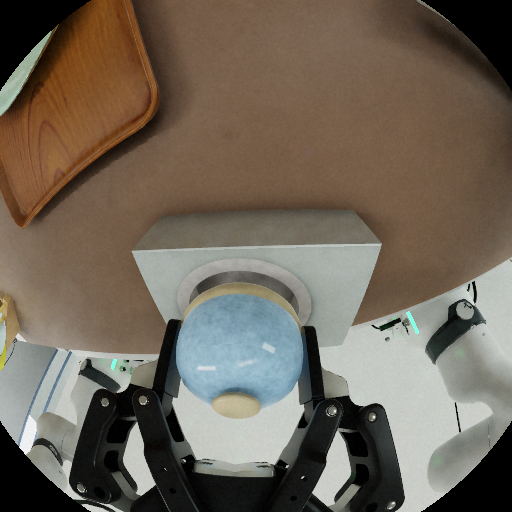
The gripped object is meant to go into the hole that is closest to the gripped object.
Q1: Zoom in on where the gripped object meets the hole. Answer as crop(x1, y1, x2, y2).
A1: crop(90, 220, 330, 460)
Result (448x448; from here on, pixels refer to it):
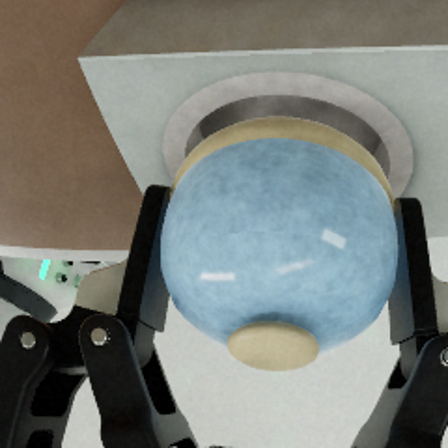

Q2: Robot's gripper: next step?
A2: Tilt the gripped object's tail end 15 degrees away from the camera, pivoting on its leading end. Then push it straight in.

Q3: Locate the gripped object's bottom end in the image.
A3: (282, 206)

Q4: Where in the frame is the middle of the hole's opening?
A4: (286, 174)

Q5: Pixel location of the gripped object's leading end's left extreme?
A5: (180, 194)

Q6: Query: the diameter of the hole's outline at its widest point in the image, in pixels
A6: 205 px

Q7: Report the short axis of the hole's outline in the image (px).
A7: 131 px

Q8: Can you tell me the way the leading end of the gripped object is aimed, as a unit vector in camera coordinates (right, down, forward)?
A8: [-0.01, -0.34, 0.94]

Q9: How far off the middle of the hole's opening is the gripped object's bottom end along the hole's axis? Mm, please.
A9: 12.5 mm

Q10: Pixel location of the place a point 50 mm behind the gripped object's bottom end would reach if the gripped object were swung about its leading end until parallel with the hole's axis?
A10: (269, 370)

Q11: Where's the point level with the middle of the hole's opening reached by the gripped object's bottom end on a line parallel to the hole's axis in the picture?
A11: (285, 174)
